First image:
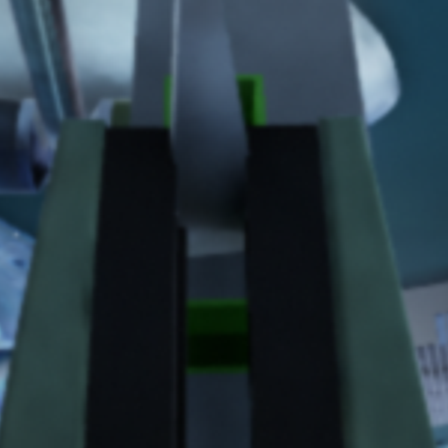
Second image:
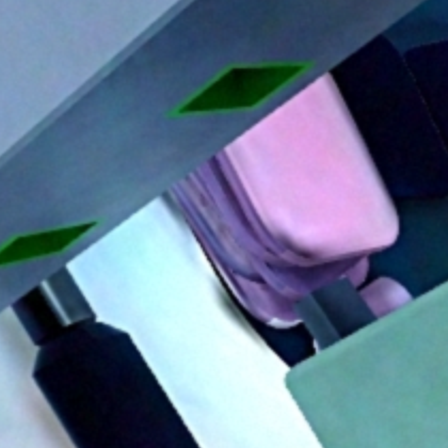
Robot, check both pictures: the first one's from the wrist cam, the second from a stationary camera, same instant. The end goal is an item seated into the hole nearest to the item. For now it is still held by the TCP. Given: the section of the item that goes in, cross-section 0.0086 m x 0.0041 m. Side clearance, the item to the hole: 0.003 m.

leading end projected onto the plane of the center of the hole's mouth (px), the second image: x=217, y=108
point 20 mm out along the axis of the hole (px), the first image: x=219, y=286
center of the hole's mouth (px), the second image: x=243, y=88
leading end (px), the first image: x=217, y=240
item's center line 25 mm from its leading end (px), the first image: x=210, y=160

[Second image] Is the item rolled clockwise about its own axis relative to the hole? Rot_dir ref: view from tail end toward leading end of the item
no

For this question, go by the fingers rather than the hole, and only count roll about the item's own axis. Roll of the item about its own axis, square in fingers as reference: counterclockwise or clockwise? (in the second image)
counterclockwise

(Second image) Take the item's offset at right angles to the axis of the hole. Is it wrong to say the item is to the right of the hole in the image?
Yes
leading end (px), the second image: x=320, y=290
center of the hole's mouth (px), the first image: x=220, y=335
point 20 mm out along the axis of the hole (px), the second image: x=328, y=242

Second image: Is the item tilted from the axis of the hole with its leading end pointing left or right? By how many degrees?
5.2° left

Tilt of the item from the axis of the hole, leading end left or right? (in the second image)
left
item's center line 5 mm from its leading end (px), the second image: x=342, y=324

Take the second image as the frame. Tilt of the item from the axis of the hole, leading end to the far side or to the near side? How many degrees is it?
2.3° to the far side

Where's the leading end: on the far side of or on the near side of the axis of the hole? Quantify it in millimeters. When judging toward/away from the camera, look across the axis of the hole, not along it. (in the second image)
2.9 mm to the far side

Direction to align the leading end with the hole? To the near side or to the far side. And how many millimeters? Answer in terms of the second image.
2.9 mm to the near side
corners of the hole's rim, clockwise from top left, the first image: x=171, y=306, x=267, y=304, x=271, y=365, x=171, y=367
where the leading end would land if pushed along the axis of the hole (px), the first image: x=218, y=306
